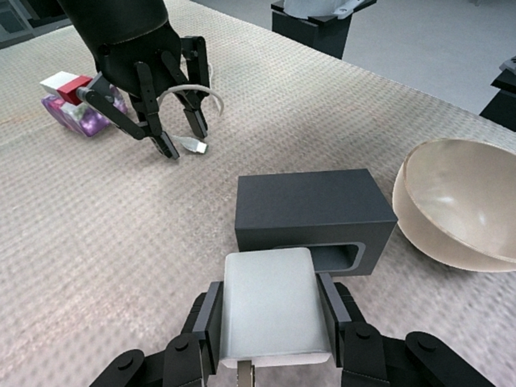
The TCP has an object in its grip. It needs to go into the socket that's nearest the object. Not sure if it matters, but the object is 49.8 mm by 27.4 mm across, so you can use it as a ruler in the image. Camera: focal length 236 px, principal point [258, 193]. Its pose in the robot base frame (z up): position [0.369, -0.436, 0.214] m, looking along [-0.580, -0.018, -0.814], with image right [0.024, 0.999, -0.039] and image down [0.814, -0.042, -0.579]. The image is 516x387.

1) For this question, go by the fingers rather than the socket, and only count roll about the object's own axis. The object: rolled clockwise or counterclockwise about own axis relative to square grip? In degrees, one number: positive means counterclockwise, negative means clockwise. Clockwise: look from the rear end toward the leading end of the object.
-1

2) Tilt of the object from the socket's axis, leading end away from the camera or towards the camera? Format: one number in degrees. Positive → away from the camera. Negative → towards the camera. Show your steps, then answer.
Leading end at [268, 261]
50 mm back along its center line: [275, 359]
If it were straight, that would be at [273, 357]
The difference has a component of 2.6 px away from the camera
At about 0.66 px/mm, that's 2.6 / 0.66 = 3.9 mm
Its rear end leans asin(3.9 / 50) = 4° that way, so its leading end points towards the camera
Final answer: -4

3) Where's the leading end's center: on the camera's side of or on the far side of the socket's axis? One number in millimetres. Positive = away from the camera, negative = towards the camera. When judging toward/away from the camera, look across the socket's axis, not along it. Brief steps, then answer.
Leading end at [268, 261], socket at [315, 259]
Gap along the axis ≈ 4.5 mm
Pushed straight in, it lands at [268, 254]
Its miss has a component of 9.8 px towards the camera
Scale that way ≈ 0.89 px/mm
Offset = 9.8 / 0.89 = 11.0 mm
Final answer: -11.0

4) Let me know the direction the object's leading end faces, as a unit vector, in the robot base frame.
[-0.99, -0.02, -0.15]

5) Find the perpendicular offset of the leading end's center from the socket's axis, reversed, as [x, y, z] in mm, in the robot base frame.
[1.6, 30.8, -6.9]

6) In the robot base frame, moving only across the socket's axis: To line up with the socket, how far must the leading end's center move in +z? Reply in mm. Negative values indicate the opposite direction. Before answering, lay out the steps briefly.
Move right ≈ 29.6 mm, along [-0.03, 0.99, 0.13]
Move away from the camera ≈ 11.1 mm, along [0.22, 0.13, -0.97]
z: 29.6 × 0.13 + 11.1 × -0.97 = -6.9 mm
Final answer: -6.9

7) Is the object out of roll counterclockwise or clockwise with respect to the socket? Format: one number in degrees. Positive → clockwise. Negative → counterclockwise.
-2

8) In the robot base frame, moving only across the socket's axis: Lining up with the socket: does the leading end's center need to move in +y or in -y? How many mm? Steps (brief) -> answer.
Move right ≈ 29.6 mm, along [-0.03, 0.99, 0.13]
Move away from the camera ≈ 11.1 mm, along [0.22, 0.13, -0.97]
y: 29.6 × 0.99 + 11.1 × 0.13 = 30.7 mm
Final answer: +y, 30.7 mm
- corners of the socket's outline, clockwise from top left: [275, 248], [360, 243], [351, 269], [276, 272]
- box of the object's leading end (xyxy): [223, 245, 310, 274]
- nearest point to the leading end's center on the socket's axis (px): [317, 265]
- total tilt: 5 degrees
